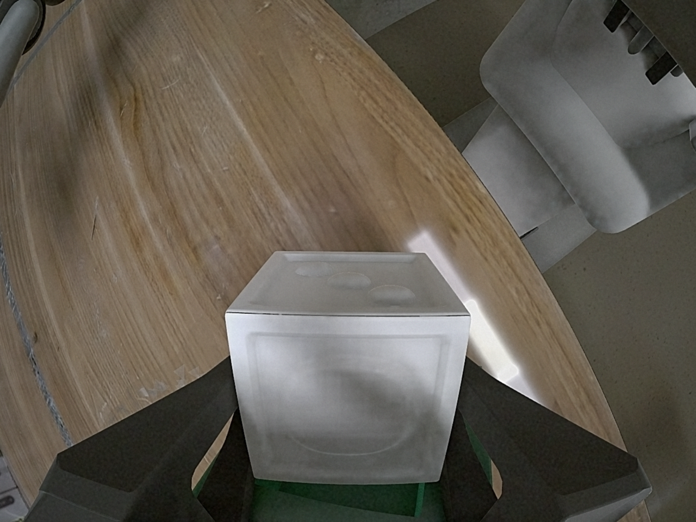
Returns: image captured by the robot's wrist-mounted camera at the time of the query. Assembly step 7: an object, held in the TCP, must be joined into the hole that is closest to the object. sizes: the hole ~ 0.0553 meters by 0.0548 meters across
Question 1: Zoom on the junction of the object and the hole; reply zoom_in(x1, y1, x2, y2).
zoom_in(120, 122, 520, 522)
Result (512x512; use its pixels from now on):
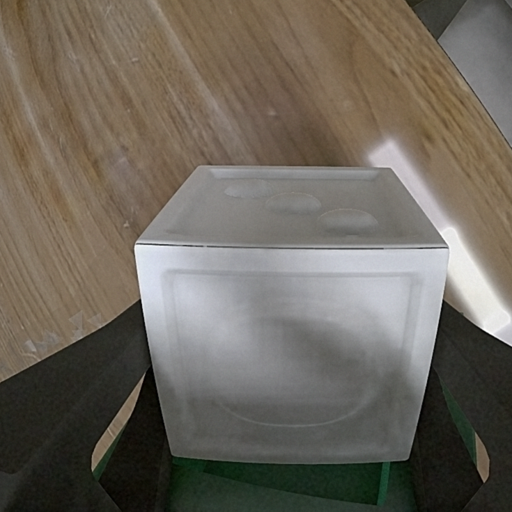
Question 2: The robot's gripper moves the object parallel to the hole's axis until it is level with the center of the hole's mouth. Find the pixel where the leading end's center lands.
(291, 405)
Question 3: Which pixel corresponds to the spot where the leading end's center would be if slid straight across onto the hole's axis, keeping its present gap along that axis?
(293, 388)
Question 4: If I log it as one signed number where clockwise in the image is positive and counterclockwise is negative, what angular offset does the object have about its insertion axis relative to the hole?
-13°
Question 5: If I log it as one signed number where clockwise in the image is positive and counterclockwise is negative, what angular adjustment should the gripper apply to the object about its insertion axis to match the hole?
13°
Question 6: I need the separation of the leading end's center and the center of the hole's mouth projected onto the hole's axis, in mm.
6.9
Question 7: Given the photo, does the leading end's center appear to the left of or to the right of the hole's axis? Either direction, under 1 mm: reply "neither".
neither
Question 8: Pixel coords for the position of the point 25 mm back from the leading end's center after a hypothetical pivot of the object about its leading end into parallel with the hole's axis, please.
(290, 315)
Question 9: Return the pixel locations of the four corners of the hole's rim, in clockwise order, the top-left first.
(232, 329), (400, 352), (384, 506), (158, 458)
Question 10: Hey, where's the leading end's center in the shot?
(291, 388)
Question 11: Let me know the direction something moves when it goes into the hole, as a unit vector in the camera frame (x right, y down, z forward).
[0.01, 0.94, 0.35]
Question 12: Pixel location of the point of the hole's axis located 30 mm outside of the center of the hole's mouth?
(293, 321)
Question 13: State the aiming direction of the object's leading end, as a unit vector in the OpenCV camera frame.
[-0.01, 0.96, 0.27]
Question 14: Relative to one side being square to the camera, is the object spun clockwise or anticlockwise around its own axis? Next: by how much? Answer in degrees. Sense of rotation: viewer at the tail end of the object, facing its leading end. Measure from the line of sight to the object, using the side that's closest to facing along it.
1° clockwise
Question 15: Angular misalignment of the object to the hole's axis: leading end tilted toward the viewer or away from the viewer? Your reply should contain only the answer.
toward
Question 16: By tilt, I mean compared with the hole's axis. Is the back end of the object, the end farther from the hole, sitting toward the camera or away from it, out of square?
Away from it
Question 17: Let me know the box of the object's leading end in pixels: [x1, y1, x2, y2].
[170, 329, 409, 462]
